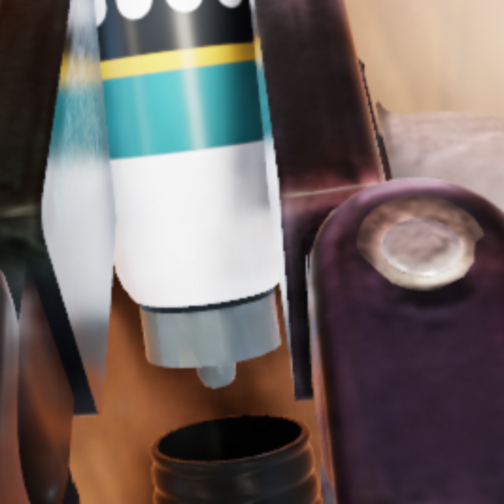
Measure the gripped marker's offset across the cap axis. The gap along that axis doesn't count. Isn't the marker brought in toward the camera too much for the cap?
Yes
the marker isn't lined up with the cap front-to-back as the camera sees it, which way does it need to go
back, away from the camera
